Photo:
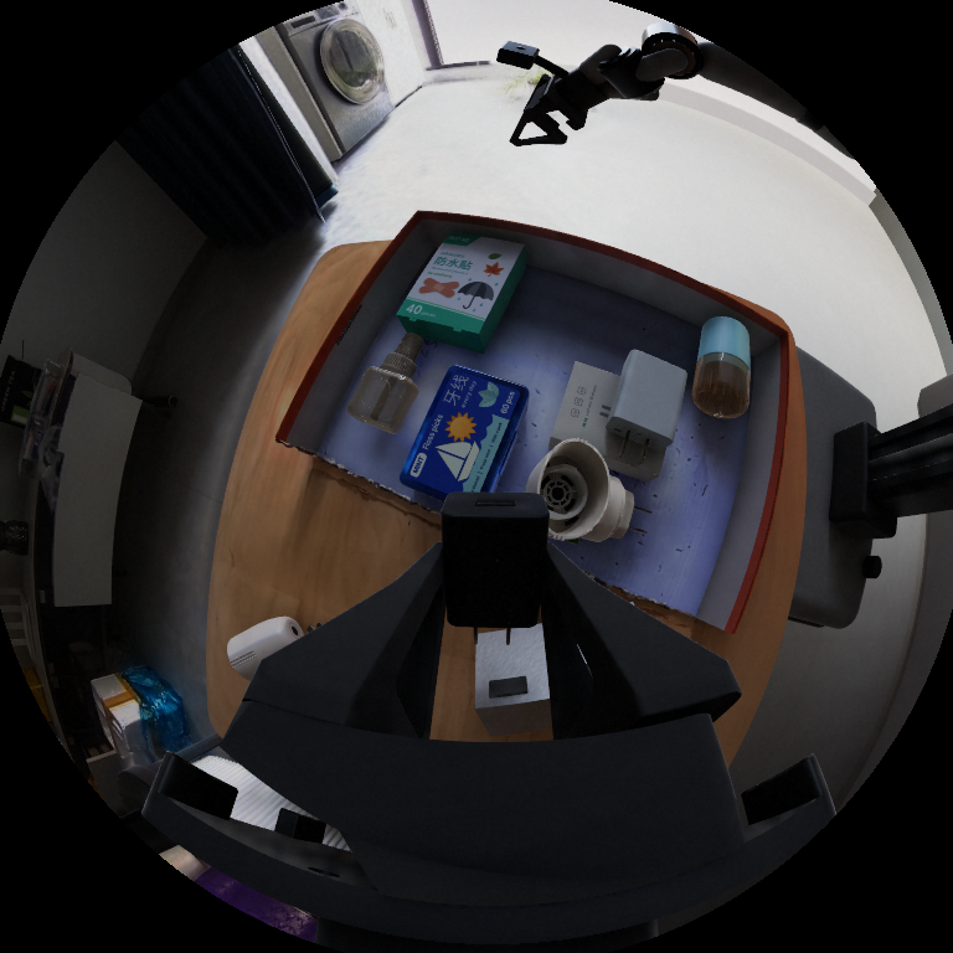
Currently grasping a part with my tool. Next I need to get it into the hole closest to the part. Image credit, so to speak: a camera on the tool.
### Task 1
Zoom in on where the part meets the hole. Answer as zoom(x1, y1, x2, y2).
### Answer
zoom(380, 500, 630, 750)
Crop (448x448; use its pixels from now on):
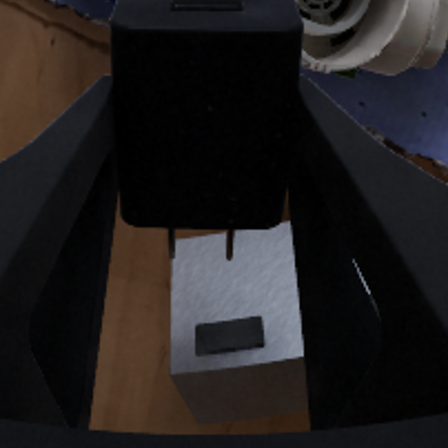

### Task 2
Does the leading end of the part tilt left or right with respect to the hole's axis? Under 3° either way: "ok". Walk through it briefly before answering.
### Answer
Leading end at (200, 251)
50 mm back along its center line: (205, 53)
If it were straight, that would be at (142, 74)
The difference has a component of 68.0 px right
At about 5.64 px/mm, that's 68.0 / 5.64 = 12.1 mm
Its rear end leans asin(12.1 / 50) = 14° that way, so its leading end points left
Answer: left

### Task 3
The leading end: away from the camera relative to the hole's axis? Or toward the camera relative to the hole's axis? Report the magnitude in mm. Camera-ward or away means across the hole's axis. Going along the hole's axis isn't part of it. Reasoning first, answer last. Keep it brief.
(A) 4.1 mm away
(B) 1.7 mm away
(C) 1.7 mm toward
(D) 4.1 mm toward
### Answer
Leading end at (200, 251), hole at (229, 336)
Gap along the axis ≈ 36.5 mm
Pushed straight in, it lands at (228, 331)
Its miss has a component of 5.1 px away from the camera
Scale that way ≈ 3.08 px/mm
Offset = 5.1 / 3.08 = 1.7 mm
Answer: B

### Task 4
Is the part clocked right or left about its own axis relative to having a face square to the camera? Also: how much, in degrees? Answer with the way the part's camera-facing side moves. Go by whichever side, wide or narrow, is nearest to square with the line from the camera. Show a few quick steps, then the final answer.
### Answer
Across its leading end, its midline runs from (168, 250) to (232, 251)
Square to the camera, that would run from (168, 250) to (232, 251)
So it's rolled about 0°
Answer: 0°

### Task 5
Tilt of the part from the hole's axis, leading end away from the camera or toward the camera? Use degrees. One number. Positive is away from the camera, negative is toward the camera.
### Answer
-3

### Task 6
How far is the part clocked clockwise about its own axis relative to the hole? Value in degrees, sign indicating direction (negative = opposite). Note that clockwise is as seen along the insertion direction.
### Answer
2

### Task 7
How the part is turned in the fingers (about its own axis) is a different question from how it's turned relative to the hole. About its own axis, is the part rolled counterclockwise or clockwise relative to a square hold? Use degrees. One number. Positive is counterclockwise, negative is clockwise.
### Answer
-1
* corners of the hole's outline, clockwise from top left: (194, 324), (262, 315), (265, 347), (195, 356)
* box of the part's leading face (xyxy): [168, 241, 232, 261]
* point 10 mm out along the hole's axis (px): (222, 317)
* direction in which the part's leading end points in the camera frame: [0.00, 0.95, 0.31]
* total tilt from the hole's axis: 14°
